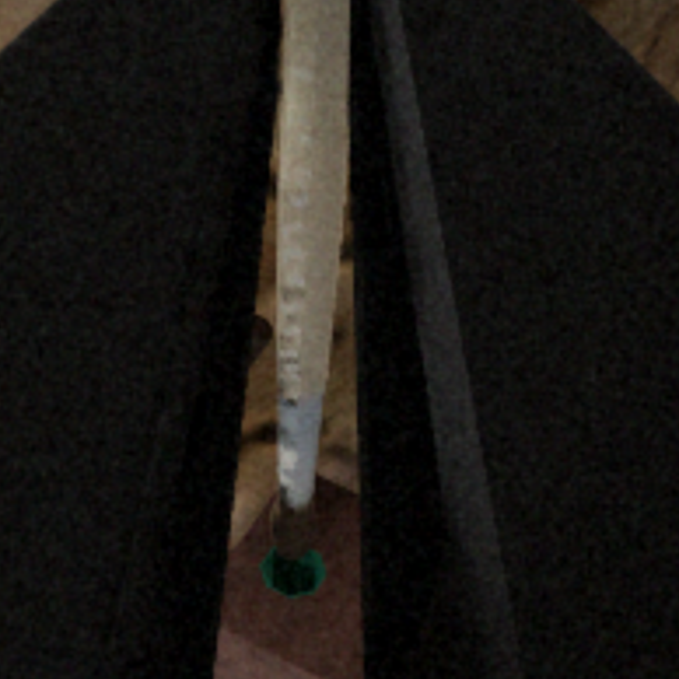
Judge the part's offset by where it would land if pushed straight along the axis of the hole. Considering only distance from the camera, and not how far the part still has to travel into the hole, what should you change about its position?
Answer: Move it closer to the camera
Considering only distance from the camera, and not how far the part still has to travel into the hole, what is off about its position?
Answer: It is too far from the camera
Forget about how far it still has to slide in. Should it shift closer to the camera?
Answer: Yes
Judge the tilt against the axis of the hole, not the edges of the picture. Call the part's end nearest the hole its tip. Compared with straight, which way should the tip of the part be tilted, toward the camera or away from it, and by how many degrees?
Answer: Toward the camera, 2°
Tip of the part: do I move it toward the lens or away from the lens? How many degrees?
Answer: Toward the lens, 2°
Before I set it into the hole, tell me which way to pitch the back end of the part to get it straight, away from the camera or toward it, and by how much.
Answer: Away from the camera by 2°
